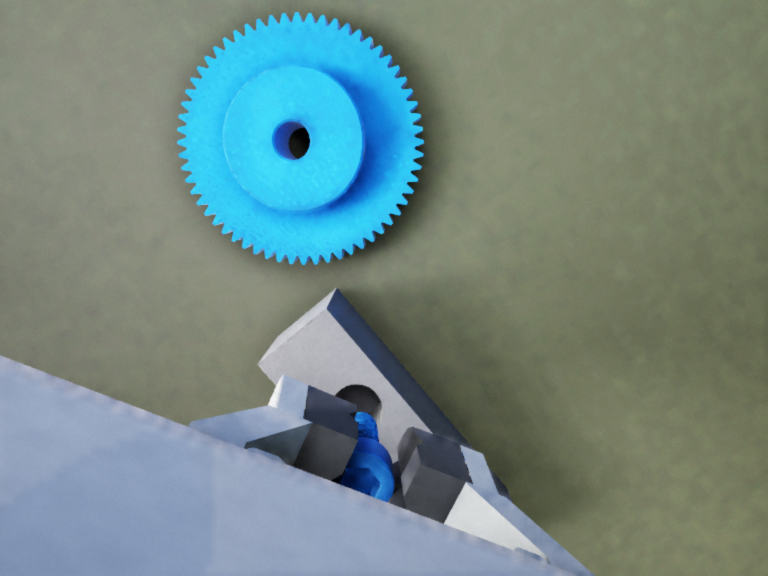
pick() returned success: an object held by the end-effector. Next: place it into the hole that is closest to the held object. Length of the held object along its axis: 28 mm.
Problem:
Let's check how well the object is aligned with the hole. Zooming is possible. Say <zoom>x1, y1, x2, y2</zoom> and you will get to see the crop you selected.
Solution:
<zoom>270, 310, 460, 500</zoom>
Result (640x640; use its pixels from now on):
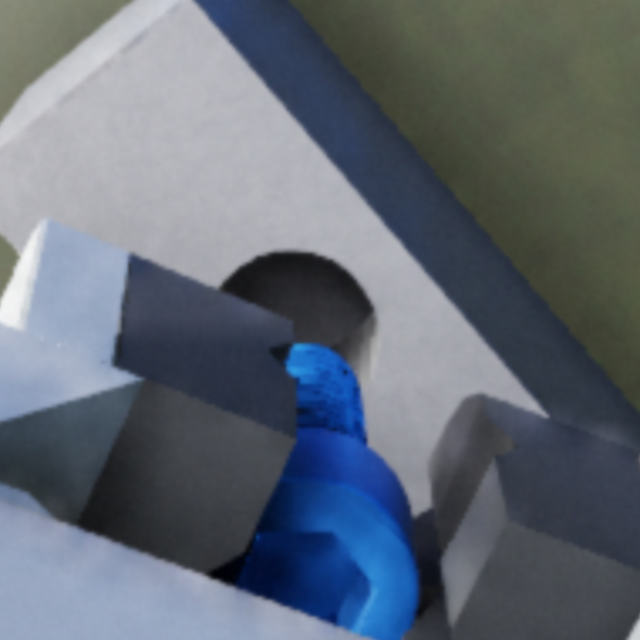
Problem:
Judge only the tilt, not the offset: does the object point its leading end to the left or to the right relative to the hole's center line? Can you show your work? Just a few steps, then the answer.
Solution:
Leading end at (299, 399)
20 mm back along its center line: (302, 530)
If it were straight, that would be at (282, 525)
The difference has a component of 20.6 px to the right
At about 18.21 px/mm, that's 20.6 / 18.21 = 1.1 mm
Its back end leans asin(1.1 / 20) = 3° that way, so its leading end points to the left
So: Left
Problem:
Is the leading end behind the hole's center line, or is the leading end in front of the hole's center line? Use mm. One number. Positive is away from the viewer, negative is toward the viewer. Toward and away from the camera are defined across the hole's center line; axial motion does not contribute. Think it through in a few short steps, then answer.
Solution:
Leading end at (299, 399), hole at (292, 339)
Gap along the axis ≈ 17.4 mm
Pushed straight in, it lands at (311, 313)
Its miss has a component of 28.5 px toward the viewer
Scale that way ≈ 13.71 px/mm
Offset = 28.5 / 13.71 = 2.1 mm
So: -2.1
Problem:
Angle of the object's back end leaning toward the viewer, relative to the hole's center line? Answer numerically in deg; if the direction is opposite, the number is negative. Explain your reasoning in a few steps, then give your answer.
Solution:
Leading end at (299, 399)
20 mm back along its center line: (302, 530)
If it were straight, that would be at (282, 525)
The difference has a component of 2.9 px away from the viewer
At about 17.3 px/mm, that's 2.9 / 17.3 = 0.2 mm
Its back end leans asin(0.2 / 20) = 1° that way, so its leading end points toward the viewer
So: -1
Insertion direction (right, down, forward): [0.01, -0.15, 0.99]
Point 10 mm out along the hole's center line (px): (284, 388)
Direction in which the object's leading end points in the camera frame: [-0.04, -0.17, 0.98]
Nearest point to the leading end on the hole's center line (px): (278, 428)
